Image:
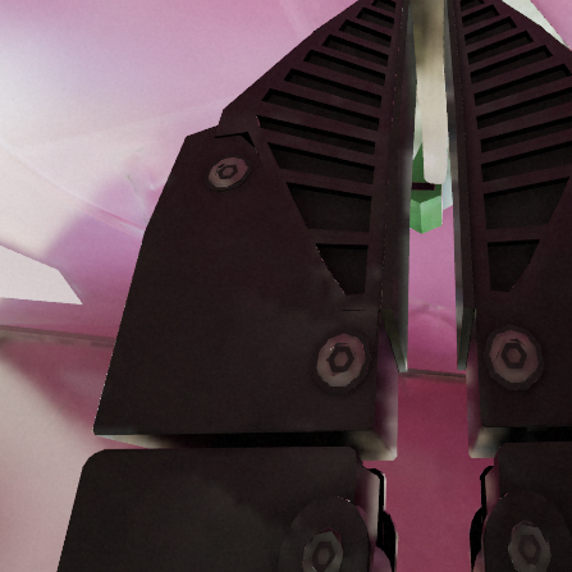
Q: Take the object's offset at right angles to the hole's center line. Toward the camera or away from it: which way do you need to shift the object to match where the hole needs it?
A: Away
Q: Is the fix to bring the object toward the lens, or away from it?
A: Away from the lens, 7 mm.
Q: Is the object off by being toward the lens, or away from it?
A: Toward the lens, 7 mm.
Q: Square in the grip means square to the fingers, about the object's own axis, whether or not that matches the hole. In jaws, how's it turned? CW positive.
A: +9°
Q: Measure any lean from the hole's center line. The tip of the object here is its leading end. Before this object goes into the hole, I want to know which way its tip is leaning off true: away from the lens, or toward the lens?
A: Away from the lens
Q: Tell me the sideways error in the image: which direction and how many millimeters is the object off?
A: Right, 5 mm
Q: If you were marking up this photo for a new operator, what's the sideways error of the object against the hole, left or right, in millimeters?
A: Right, 5 mm
